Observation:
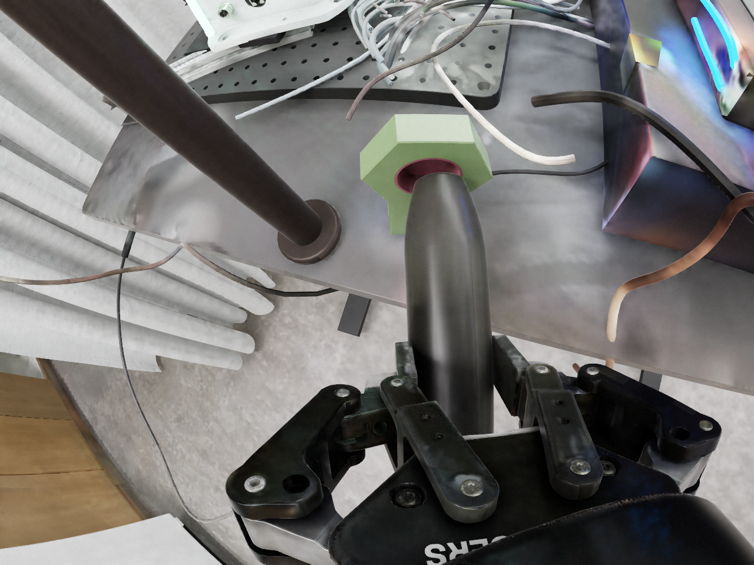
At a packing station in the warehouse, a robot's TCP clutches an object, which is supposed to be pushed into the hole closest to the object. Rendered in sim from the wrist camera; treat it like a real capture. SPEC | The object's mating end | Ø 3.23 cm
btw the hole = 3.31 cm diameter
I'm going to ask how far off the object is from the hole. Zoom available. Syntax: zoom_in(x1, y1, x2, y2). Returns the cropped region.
zoom_in(290, 110, 600, 420)
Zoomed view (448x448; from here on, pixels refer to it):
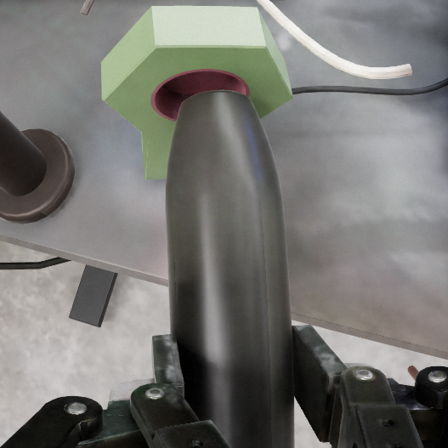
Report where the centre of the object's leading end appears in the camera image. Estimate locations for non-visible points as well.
(215, 102)
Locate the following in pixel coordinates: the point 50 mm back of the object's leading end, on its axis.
(226, 247)
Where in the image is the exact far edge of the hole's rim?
(203, 121)
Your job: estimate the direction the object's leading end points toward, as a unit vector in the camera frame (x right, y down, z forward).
[-0.04, -0.99, 0.12]
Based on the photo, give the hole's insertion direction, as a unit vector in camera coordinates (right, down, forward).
[-0.04, -0.96, 0.28]
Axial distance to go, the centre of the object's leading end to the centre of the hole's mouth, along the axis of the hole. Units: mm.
4.0 mm
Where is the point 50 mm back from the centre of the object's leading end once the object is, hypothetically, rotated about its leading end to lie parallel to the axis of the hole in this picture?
(232, 241)
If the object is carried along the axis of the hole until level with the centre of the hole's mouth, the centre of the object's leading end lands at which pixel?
(214, 93)
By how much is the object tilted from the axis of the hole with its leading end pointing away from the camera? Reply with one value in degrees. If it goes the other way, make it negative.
-9
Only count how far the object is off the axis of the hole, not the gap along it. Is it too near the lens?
Yes
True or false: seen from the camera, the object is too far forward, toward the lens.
True
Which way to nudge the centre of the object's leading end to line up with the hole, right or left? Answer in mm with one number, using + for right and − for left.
-5.1
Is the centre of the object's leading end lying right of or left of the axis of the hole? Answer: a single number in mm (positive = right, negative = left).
+5.1
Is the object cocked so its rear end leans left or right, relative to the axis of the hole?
Left
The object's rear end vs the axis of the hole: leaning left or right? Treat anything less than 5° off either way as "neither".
neither
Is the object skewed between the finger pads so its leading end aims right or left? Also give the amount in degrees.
0°
